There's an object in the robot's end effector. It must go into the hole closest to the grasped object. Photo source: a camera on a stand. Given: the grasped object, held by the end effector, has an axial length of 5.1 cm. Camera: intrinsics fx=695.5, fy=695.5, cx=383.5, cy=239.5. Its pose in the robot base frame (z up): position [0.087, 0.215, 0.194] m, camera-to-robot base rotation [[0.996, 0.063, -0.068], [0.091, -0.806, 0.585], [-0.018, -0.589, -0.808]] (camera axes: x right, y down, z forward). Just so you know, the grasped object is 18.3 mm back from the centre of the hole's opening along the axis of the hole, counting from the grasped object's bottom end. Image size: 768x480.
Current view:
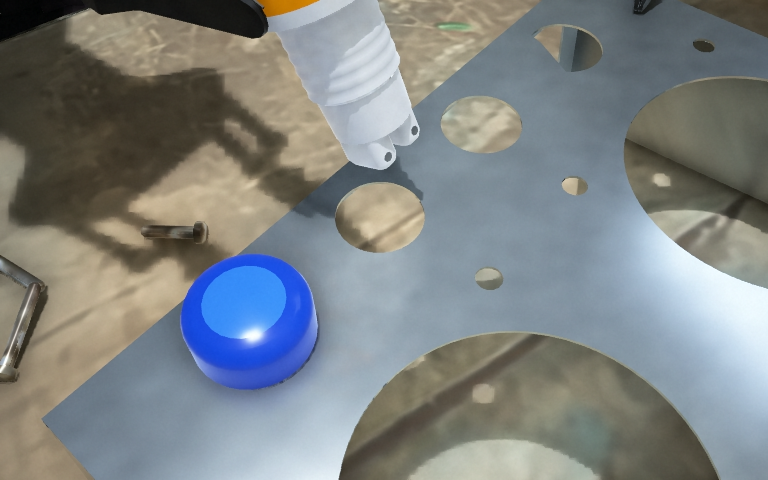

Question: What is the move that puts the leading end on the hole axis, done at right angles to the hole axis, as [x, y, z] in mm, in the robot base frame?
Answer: [-1.7, -4.0, 0.0]
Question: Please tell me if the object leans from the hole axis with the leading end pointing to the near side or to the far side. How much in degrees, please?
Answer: 14.1° to the near side
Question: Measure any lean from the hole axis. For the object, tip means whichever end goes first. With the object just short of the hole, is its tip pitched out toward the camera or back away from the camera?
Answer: Out toward the camera
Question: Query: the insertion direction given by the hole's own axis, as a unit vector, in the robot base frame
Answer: [0.00, 0.00, -1.00]
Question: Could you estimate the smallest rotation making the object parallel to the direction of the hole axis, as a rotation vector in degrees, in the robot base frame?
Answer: [11, 21, 0]
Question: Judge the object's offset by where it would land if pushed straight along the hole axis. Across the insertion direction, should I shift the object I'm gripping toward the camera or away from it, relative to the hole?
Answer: I should shift it toward the camera.
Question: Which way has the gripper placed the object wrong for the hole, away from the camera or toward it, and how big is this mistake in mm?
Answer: Away from the camera, 3.8 mm.
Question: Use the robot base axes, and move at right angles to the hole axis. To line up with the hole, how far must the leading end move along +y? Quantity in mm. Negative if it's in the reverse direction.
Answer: -4.0
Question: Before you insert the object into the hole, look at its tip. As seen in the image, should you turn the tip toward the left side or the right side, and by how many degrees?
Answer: The left side, 19.6 degrees
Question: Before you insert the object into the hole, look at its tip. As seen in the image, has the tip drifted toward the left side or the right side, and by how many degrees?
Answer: The right side, 19.6 degrees
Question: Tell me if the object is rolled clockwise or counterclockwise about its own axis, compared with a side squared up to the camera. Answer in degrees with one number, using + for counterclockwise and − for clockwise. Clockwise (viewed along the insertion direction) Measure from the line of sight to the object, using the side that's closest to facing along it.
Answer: 35.9
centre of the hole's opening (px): (379, 216)
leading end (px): (387, 151)
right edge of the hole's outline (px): (424, 214)
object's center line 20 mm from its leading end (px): (352, 74)
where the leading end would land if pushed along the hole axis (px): (388, 203)
